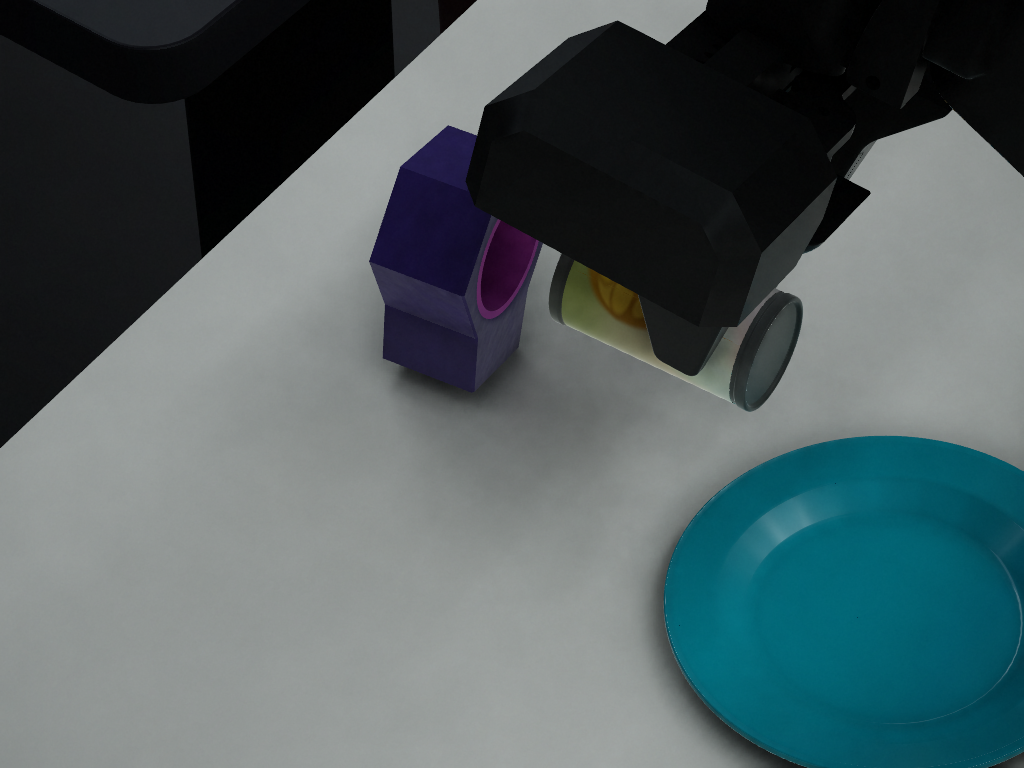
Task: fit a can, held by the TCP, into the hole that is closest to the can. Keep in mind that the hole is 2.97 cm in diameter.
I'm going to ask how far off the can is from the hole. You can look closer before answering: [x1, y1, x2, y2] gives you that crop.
[260, 0, 860, 600]
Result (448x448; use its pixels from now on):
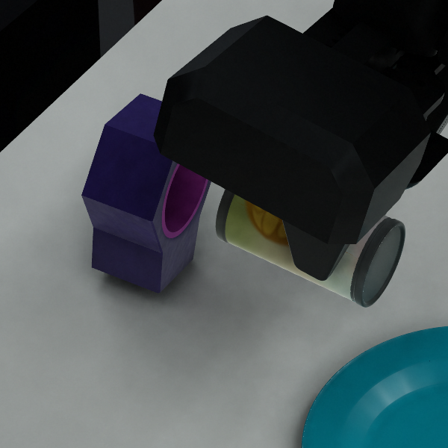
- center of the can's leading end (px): (238, 198)
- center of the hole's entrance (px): (186, 188)
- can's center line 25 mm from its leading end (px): (309, 229)
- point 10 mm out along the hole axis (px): (214, 198)
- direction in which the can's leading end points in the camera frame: [-0.85, -0.39, 0.35]
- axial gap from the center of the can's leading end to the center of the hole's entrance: 23 mm
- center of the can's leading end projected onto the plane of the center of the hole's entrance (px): (172, 173)
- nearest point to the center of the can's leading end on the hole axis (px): (251, 212)
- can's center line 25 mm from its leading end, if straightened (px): (311, 224)

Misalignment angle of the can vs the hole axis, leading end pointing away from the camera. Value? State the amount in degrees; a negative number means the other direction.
1

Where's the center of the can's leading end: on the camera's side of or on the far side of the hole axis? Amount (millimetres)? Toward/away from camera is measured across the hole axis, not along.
17 mm to the camera's side

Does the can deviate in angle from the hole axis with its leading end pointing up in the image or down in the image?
up
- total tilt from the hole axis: 3°
